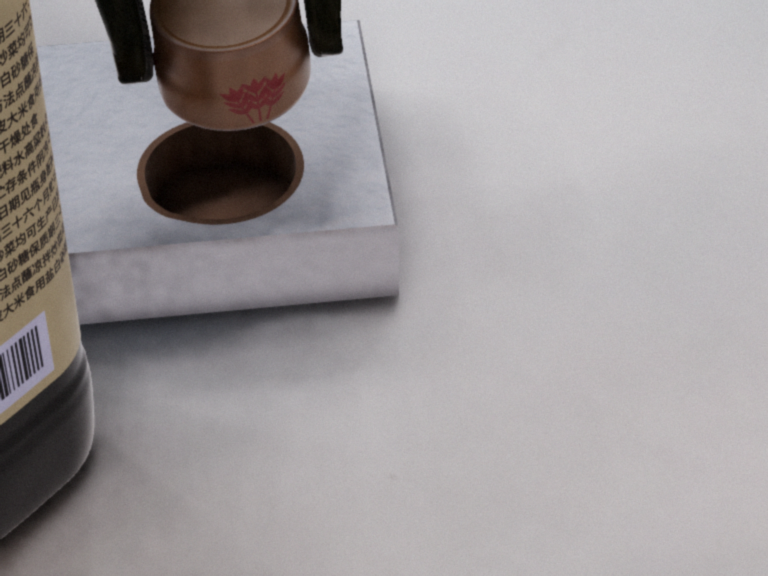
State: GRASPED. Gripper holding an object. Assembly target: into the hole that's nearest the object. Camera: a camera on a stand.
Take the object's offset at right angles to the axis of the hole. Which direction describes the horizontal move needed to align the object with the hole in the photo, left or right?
Left

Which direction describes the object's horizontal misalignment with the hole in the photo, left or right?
Right

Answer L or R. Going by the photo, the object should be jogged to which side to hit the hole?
L

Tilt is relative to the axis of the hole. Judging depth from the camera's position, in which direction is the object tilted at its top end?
Toward the camera's position

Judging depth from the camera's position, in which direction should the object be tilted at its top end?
Away from the camera's position

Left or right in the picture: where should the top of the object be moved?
Right

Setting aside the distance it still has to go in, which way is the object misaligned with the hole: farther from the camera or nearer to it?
Nearer
